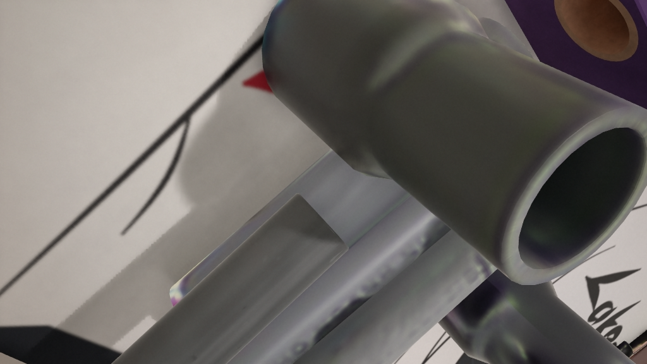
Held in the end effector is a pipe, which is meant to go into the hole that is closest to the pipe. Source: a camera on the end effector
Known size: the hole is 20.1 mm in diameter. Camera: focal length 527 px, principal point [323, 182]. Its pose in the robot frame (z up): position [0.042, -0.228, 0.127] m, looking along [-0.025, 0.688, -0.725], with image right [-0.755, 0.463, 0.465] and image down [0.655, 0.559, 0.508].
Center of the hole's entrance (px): [593, 22]
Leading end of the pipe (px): [323, 220]
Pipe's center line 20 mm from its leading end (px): [264, 274]
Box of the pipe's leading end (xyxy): [297, 192, 349, 248]
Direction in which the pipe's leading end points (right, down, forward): [0.73, -0.68, 0.06]
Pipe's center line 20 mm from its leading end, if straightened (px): [263, 272]
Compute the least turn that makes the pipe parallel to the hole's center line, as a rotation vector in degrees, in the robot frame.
[0, 3, 0]
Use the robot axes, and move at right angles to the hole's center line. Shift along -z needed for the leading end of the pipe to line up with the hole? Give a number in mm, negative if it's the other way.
-7.1
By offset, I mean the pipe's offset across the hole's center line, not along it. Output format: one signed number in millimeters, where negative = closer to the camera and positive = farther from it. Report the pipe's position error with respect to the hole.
2.8
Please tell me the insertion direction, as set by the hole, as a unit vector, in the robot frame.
[-1.00, 0.00, 0.00]
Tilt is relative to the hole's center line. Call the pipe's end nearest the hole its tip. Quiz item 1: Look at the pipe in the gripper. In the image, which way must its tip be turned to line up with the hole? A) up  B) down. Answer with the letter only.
B
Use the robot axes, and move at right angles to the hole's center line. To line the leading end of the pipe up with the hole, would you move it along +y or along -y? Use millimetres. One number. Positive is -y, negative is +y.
-2.6
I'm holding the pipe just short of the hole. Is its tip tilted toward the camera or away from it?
Away from the camera.
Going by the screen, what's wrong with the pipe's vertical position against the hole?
It's high
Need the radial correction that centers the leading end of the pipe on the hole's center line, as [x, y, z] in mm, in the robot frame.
[0.0, 2.6, 7.1]
